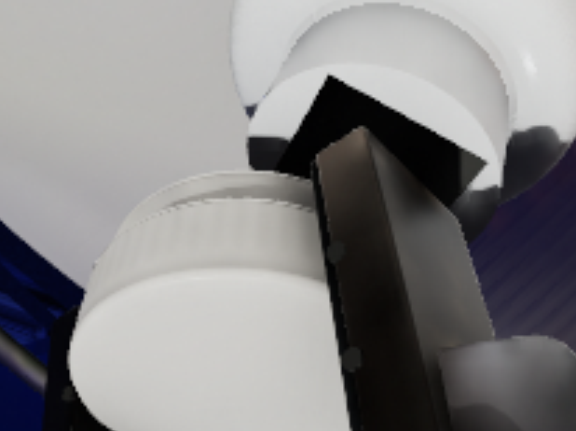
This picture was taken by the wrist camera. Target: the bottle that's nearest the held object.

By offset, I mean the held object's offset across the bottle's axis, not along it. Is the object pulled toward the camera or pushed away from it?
pushed
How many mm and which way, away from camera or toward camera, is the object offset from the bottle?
14 mm away from the camera.
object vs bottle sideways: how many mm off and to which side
8 mm, left
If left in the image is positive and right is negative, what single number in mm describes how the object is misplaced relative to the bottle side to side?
+8 mm
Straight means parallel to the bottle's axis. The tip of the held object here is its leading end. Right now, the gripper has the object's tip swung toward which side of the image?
Left
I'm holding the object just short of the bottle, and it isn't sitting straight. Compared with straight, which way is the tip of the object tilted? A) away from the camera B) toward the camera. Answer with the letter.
A
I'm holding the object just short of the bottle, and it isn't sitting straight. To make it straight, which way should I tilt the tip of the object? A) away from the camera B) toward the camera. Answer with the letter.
B
